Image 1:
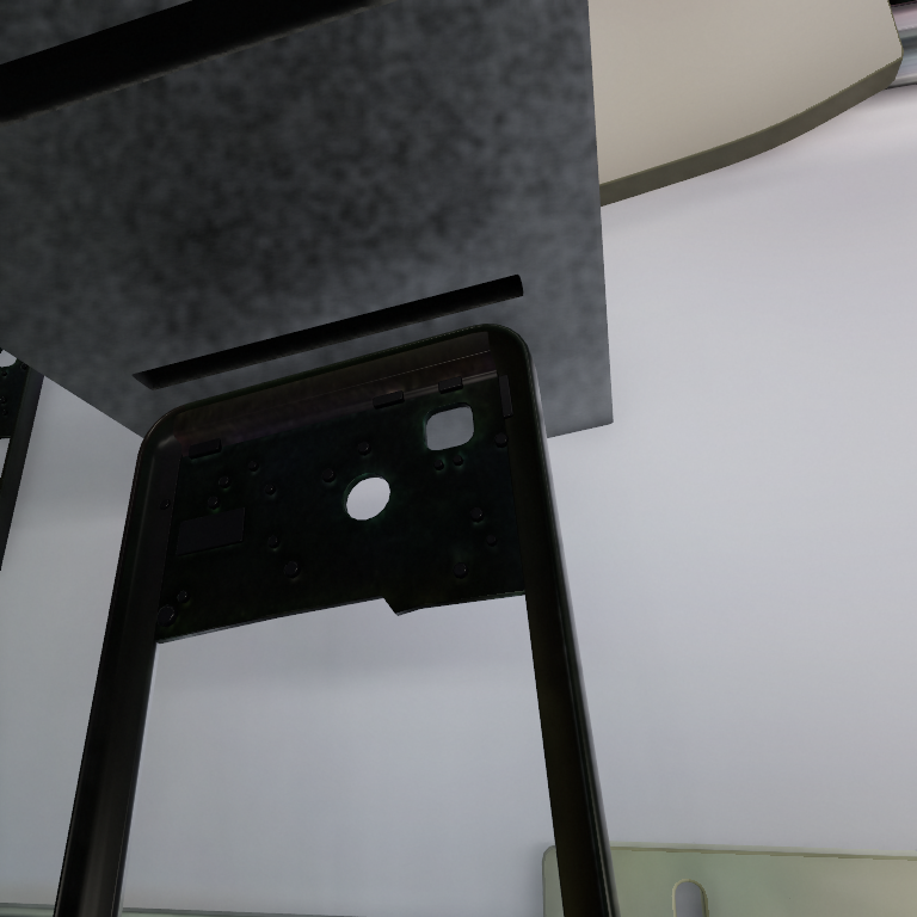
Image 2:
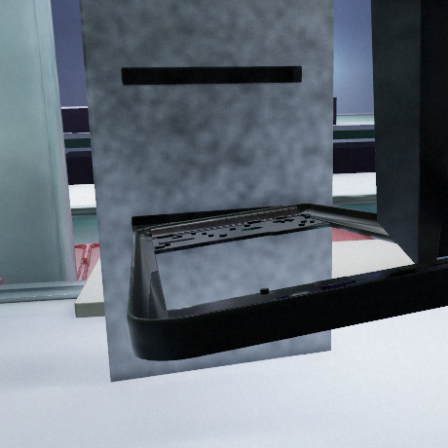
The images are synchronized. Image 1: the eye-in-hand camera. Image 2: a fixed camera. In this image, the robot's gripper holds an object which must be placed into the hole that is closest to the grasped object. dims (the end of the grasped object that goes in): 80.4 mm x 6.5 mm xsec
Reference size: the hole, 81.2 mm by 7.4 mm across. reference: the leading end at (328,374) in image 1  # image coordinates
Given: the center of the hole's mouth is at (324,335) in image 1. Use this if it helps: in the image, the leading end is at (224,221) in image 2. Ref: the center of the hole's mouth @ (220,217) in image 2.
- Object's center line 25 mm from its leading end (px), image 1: (325,486)
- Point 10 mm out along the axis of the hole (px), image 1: (328,379)
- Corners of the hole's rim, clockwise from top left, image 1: (130,374), (519,273), (524,295), (151,390)
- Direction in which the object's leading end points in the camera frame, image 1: [-0.07, -0.85, 0.52]
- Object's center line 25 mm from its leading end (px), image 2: (233,226)
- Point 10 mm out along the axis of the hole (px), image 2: (224,222)
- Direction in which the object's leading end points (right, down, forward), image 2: [-0.22, -0.06, 0.97]
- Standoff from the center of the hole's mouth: 9.0 mm
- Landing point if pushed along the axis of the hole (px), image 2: (220,217)
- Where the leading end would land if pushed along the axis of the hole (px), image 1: (324,335)
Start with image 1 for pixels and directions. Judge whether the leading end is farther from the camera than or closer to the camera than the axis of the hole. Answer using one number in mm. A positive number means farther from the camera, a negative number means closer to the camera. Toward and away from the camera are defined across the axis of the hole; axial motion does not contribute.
-0.1
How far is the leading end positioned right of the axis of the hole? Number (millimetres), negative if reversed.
+0.1
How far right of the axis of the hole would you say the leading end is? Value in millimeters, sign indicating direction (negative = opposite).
+0.1
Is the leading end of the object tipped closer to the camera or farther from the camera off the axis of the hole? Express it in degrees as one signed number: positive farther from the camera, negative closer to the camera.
+7
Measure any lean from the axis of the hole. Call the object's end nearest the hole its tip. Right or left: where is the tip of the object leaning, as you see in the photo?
right
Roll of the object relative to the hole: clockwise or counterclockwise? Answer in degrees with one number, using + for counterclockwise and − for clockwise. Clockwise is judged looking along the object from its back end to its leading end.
+5
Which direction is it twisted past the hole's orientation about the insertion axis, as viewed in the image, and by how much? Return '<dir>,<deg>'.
counterclockwise,5
